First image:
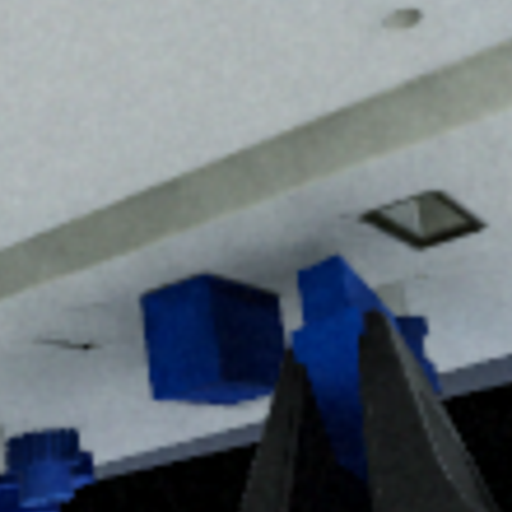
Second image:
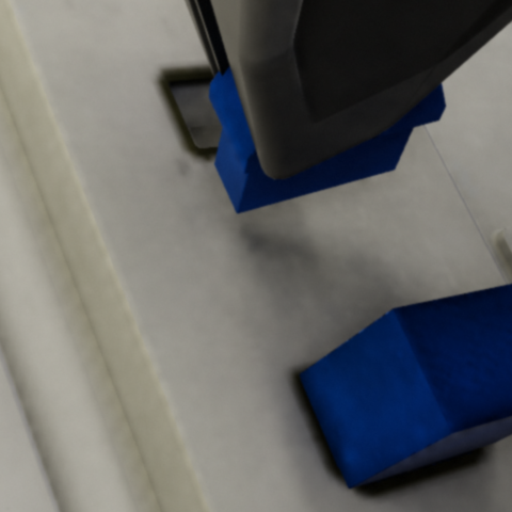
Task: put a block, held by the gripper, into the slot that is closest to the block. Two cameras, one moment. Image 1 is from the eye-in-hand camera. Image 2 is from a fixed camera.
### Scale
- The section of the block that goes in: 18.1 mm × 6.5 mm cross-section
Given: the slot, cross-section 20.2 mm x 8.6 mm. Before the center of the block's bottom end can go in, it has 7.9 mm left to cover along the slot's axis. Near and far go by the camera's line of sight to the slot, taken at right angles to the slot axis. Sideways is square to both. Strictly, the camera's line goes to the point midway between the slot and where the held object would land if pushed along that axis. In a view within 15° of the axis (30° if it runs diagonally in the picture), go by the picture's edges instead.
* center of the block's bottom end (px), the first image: (347, 294)
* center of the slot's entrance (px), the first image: (426, 222)
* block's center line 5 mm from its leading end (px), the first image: (353, 324)
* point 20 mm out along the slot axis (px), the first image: (460, 361)
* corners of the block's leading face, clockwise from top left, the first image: (295, 271), (338, 252), (395, 315), (356, 332)
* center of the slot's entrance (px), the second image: (254, 107)
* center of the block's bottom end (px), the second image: (305, 166)
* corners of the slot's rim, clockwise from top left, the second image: (167, 81), (307, 69), (337, 132), (197, 148)
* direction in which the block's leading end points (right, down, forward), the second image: [-0.04, 0.53, 0.85]
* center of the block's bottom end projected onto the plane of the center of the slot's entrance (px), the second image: (265, 205)
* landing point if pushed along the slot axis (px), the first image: (336, 241)
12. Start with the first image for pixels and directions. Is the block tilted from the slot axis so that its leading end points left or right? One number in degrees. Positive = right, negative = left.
-1
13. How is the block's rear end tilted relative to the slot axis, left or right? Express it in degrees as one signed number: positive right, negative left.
1
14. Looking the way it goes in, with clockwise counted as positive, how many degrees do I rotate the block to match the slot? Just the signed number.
-3
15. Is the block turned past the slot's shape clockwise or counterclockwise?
clockwise
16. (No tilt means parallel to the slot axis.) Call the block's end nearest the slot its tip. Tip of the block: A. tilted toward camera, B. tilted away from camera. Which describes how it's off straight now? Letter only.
B
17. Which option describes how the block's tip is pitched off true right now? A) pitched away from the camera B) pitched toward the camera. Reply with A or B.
A
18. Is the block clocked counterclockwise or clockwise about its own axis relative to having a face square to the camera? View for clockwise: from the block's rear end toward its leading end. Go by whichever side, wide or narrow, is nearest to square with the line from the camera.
counterclockwise
